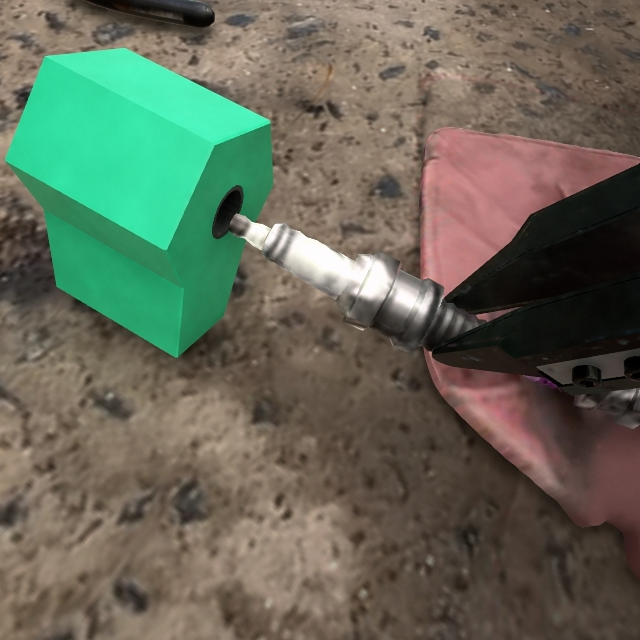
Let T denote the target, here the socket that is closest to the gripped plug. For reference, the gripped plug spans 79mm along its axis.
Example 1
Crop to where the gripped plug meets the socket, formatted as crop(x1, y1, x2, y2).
crop(190, 80, 450, 340)
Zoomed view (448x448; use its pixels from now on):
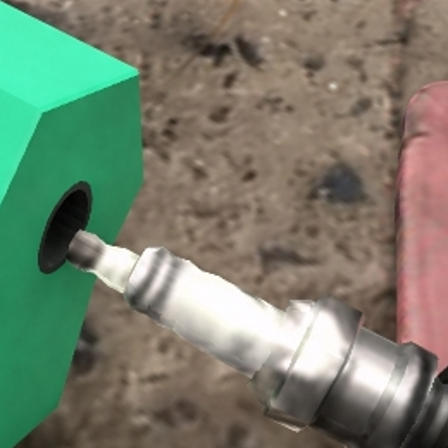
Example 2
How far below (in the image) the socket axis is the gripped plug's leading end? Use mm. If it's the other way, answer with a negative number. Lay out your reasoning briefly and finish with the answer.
Leading end at (73, 245), socket at (65, 228)
Gap along the axis ≈ 2.7 mm
Pushed straight in, it lands at (59, 237)
Its miss has a component of 11.2 px toward the bottom of the picture
Scale that way ≈ 6.34 px/mm
Offset = 11.2 / 6.34 = 1.8 mm
So: 1.8
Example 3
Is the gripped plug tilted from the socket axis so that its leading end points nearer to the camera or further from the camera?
Nearer
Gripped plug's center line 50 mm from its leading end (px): (355, 386)
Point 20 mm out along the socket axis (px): (173, 286)
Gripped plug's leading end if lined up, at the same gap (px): (80, 236)
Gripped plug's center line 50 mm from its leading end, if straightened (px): (354, 397)
